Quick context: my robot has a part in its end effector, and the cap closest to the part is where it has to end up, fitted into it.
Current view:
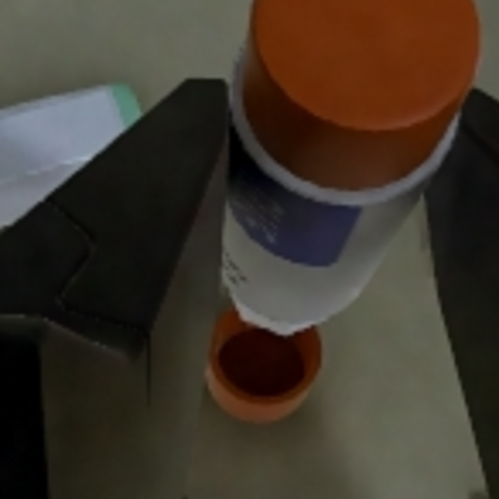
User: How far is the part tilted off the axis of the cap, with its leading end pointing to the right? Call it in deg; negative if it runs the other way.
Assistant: 0

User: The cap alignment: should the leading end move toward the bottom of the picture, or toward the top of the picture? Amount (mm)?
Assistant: 3.3 mm up

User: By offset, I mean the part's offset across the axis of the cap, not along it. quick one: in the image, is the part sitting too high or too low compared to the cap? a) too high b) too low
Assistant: b

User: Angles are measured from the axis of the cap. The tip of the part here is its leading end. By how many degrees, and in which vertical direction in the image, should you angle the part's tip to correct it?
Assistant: 4° down

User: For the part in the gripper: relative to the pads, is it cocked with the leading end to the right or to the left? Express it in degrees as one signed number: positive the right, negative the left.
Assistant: 0
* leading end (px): (284, 277)
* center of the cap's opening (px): (265, 350)
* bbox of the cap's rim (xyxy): [216, 304, 314, 397]
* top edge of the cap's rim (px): (264, 304)
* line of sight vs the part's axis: 15°

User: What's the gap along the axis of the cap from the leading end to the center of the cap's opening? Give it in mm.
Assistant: Hard to tell from nearly end-on: about 36 to 58 mm. A side view would help.
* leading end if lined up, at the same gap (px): (292, 256)
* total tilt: 4°
